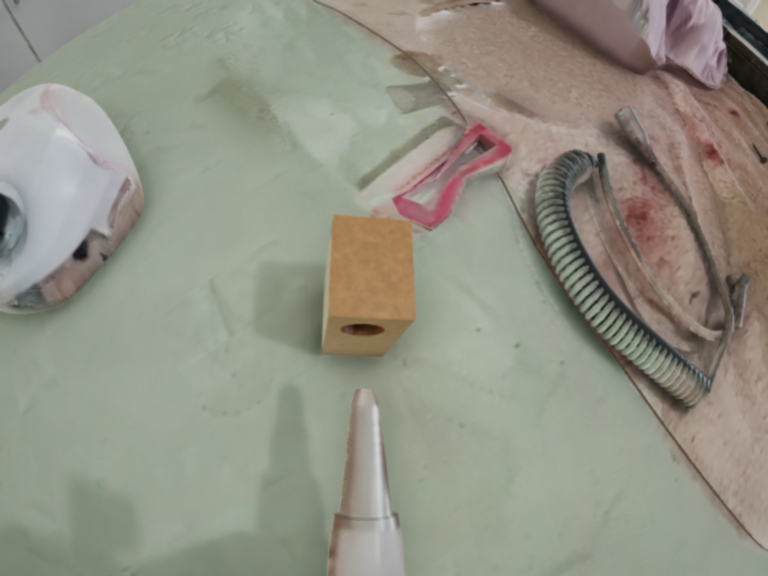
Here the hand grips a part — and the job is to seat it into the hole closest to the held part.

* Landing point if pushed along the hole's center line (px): (364, 327)
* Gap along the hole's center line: 18.2 mm
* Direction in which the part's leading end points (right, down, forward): [-0.01, -0.93, 0.37]
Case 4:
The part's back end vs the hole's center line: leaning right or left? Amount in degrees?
0°
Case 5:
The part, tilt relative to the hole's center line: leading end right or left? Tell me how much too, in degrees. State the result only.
0°
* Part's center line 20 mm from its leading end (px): (364, 460)
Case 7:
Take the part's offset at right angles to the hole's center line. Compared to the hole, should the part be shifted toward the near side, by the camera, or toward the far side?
Toward the far side, 2.8 mm.
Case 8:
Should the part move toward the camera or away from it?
away
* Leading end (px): (364, 389)
